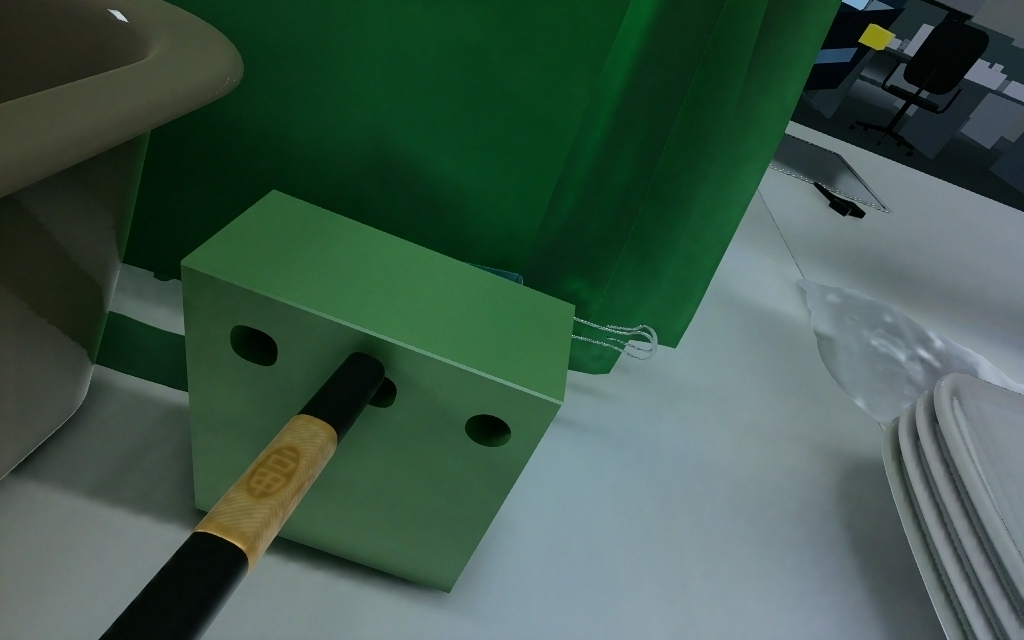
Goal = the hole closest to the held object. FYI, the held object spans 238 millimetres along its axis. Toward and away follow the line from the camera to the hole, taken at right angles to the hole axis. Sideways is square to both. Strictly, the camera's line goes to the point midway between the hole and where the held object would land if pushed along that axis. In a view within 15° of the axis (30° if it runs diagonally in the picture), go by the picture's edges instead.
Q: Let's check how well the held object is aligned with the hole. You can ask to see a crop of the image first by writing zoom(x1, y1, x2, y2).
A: zoom(240, 280, 480, 520)
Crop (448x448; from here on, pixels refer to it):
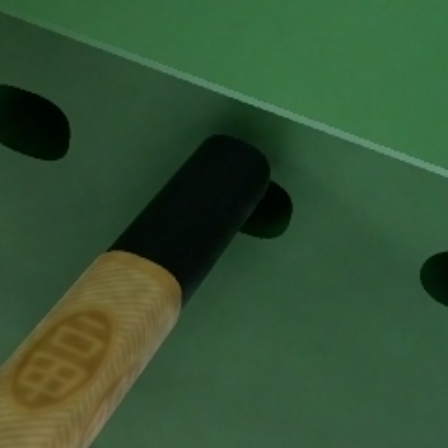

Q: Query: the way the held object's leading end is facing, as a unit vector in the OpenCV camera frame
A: [0.19, -0.46, 0.87]

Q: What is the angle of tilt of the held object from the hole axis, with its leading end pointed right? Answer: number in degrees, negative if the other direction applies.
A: 6

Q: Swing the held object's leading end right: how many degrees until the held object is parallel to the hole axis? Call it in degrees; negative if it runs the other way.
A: -6

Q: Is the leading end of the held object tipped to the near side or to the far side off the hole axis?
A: far side

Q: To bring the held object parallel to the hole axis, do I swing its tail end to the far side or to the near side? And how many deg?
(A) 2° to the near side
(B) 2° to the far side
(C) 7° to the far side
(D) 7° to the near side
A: C

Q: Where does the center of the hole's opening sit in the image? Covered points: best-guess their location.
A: (247, 204)

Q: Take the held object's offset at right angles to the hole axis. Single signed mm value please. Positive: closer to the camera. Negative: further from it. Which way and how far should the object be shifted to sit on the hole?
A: -5.9

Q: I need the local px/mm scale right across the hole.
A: 10.8

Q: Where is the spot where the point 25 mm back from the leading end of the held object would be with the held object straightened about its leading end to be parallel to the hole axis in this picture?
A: (99, 404)

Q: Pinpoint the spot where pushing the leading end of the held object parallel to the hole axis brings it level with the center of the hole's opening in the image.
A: (243, 153)

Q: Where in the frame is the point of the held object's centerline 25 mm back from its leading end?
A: (78, 365)

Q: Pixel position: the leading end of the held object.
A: (236, 165)
